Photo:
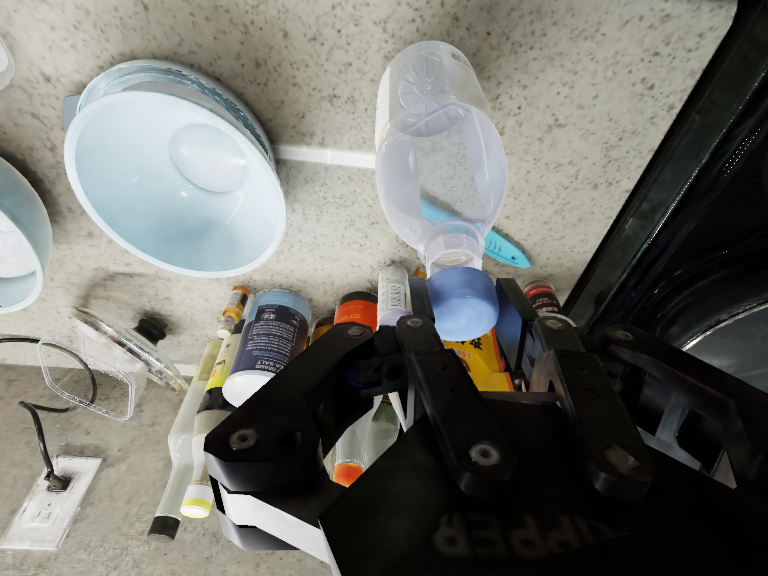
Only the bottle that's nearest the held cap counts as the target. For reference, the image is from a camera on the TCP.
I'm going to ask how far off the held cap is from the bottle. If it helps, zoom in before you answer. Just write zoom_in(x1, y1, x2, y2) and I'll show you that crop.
zoom_in(380, 180, 530, 330)
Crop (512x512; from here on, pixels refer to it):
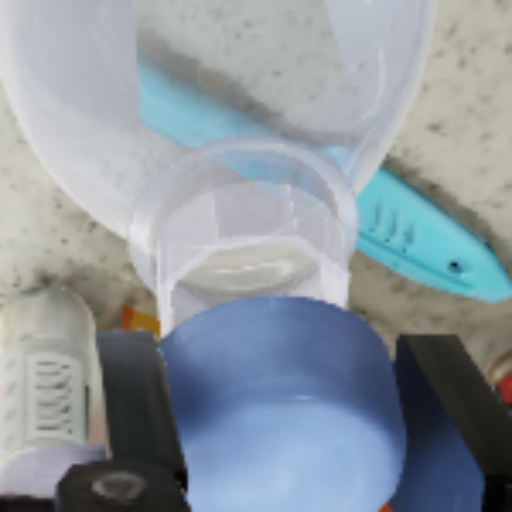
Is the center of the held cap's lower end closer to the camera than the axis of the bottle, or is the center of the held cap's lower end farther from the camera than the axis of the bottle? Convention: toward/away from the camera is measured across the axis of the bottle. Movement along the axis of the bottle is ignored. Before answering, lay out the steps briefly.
Leading end at (262, 386), bottle at (253, 307)
Gap along the axis ≈ 17.0 mm
Pushed straight on, it lands at (249, 297)
Its miss has a component of 10.7 px closer to the camera
Scale that way ≈ 5.48 px/mm
Offset = 10.7 / 5.48 = 2.0 mm
So: closer
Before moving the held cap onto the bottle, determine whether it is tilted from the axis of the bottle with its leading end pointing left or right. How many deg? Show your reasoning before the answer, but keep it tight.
Leading end at (262, 386)
10 mm back along its center line: (272, 446)
If it were straight, that would be at (271, 444)
The difference has a component of 0.4 px right
At about 8.37 px/mm, that's 0.4 / 8.37 = 0.0 mm
Its back end leans asin(0.0 / 10) = 0° that way
So: 0 degrees
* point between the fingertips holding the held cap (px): (267, 400)
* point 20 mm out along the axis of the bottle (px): (270, 413)
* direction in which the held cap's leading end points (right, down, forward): [0.01, -0.72, 0.70]
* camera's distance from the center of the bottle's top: 19.3 cm
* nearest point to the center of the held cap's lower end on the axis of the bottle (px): (267, 396)
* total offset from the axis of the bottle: 2.0 mm
